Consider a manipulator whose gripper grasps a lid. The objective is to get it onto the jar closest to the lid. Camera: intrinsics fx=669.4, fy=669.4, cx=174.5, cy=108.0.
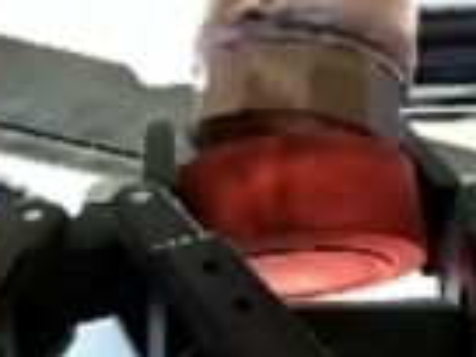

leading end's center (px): x=286, y=186
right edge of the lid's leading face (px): x=410, y=177
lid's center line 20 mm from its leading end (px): x=297, y=273
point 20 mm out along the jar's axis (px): x=280, y=241
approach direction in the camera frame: [0.18, -0.89, 0.42]
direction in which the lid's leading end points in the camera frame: [-0.03, -0.87, 0.48]
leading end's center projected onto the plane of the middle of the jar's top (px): x=289, y=158
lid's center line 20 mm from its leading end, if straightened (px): x=276, y=273
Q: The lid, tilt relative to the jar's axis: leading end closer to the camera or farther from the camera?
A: farther
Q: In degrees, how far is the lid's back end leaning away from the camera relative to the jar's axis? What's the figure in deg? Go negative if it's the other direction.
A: -2
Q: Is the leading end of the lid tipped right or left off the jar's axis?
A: left
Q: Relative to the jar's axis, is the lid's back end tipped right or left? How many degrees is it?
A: right, 12°
